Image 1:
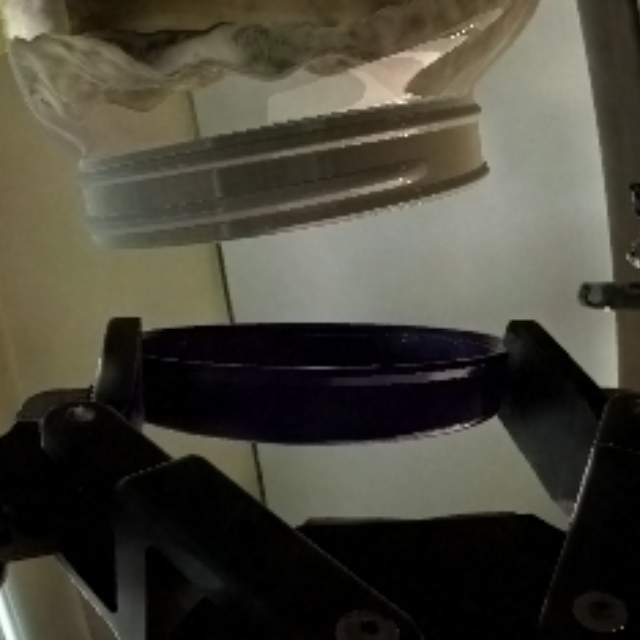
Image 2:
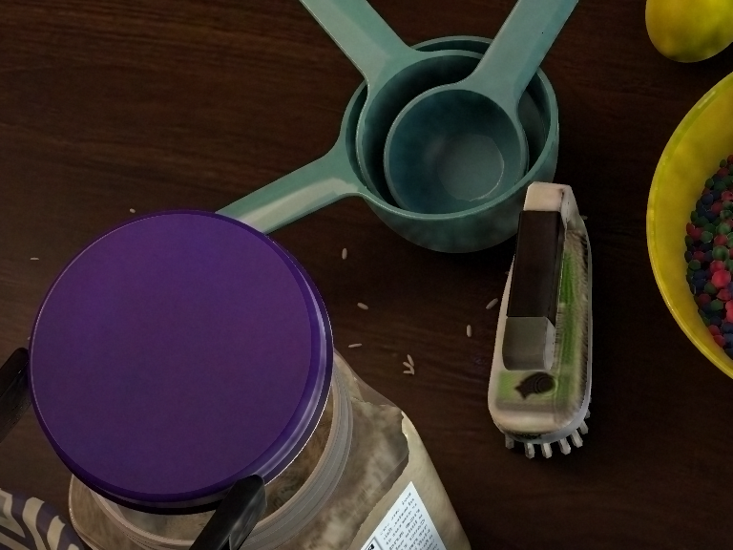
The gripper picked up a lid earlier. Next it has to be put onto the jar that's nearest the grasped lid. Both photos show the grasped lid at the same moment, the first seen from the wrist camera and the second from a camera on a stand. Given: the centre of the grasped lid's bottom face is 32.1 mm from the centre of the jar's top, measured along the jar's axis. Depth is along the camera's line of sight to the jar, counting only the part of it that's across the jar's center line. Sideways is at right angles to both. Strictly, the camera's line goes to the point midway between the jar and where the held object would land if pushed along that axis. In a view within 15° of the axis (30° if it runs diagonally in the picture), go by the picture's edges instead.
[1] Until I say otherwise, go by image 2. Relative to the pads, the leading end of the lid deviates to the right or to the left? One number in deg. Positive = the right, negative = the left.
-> 1
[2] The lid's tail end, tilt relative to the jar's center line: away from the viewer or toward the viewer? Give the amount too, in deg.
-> toward, 13°
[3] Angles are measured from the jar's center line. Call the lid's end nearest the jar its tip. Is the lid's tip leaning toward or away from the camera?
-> It's leaning away from the camera.
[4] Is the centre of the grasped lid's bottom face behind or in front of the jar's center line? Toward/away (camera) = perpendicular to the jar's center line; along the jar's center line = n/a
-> behind
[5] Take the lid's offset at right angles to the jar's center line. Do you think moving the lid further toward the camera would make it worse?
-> No
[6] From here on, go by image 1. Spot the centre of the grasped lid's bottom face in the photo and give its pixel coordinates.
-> (310, 339)
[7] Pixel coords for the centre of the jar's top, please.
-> (288, 206)
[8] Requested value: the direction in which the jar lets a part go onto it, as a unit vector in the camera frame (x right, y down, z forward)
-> [-0.18, -0.97, -0.18]
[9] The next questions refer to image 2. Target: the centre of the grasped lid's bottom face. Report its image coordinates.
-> (182, 362)
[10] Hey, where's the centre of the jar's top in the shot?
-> (208, 418)
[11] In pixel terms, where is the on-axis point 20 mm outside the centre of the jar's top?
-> (189, 391)
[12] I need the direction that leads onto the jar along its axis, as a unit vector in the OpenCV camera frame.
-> [0.22, 0.49, 0.84]
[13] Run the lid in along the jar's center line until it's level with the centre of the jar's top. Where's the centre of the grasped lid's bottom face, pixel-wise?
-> (213, 406)
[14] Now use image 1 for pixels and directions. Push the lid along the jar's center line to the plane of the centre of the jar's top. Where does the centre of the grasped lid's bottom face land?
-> (289, 203)
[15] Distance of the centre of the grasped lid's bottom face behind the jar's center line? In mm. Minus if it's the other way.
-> 4
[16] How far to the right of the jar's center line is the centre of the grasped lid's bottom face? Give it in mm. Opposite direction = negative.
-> 0
